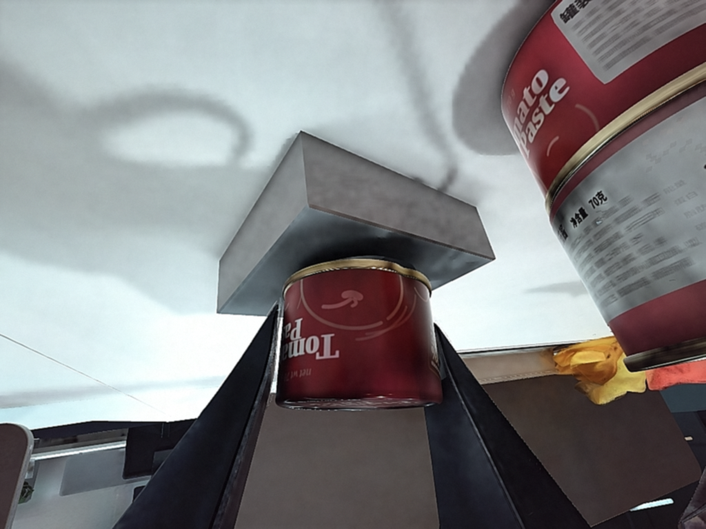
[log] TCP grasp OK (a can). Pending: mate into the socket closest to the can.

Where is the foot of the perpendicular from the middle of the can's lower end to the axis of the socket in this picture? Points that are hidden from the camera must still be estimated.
(356, 306)
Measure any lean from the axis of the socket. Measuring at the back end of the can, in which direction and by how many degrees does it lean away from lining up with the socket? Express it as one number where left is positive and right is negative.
+7°
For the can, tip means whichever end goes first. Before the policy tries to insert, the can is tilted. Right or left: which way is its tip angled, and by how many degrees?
Right, 7 degrees
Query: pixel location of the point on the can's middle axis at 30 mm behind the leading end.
(358, 376)
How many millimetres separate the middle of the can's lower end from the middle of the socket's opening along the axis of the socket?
9.2 mm
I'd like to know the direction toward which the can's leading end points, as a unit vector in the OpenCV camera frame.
[-0.01, -0.88, 0.47]
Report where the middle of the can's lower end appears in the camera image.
(356, 292)
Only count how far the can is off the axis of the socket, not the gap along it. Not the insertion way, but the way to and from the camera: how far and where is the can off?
16.0 mm too close to the camera
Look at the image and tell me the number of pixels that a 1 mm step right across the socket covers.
2.3
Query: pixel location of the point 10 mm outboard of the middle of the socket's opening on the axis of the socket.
(356, 308)
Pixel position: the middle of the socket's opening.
(353, 286)
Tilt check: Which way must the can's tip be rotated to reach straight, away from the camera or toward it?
The tip must be rotated 2° toward the camera.
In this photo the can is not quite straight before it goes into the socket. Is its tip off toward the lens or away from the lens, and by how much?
Away from the lens, 2°
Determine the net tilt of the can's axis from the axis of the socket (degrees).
8 degrees
